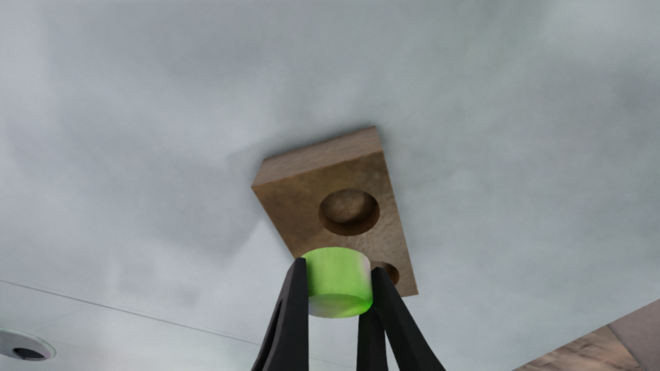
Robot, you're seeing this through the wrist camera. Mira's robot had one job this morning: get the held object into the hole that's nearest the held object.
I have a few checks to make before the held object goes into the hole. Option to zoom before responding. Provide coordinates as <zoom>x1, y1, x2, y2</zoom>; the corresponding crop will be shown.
<zoom>250, 140, 450, 340</zoom>
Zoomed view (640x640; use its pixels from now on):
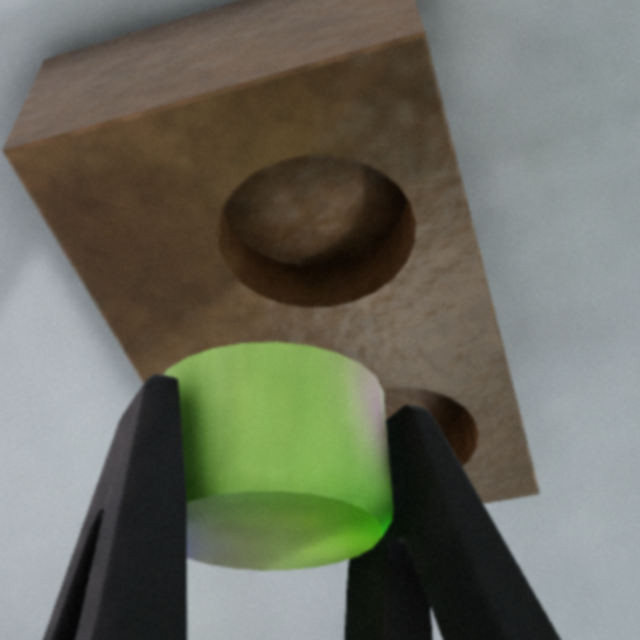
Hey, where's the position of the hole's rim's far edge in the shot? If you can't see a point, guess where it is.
[316, 307]
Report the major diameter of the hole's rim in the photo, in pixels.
199 px
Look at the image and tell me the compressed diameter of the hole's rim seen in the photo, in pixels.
152 px
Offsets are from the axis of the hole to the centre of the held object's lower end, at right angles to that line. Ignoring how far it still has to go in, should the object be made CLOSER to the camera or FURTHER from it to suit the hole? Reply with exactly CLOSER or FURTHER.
CLOSER
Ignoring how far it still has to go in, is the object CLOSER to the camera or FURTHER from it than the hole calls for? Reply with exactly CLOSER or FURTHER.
FURTHER
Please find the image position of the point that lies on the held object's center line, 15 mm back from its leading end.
[268, 517]
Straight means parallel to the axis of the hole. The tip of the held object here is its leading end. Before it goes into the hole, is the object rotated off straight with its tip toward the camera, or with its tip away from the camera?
It's rotated with its tip toward the camera.
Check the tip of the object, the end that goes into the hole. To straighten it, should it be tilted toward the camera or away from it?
Away from it
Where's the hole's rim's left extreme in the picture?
[216, 238]
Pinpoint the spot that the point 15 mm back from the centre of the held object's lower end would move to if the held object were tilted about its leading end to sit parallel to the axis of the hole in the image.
[267, 503]
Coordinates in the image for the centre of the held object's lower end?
[268, 400]
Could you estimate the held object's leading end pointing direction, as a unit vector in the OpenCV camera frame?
[0.01, -0.73, 0.68]
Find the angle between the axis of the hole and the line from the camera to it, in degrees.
40 degrees
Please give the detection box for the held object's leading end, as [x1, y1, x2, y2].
[152, 342, 383, 449]
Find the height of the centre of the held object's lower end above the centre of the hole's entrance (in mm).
28.1 mm
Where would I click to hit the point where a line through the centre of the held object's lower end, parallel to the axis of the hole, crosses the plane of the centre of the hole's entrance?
[269, 258]
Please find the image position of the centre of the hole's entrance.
[316, 236]
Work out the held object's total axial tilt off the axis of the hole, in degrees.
13 degrees
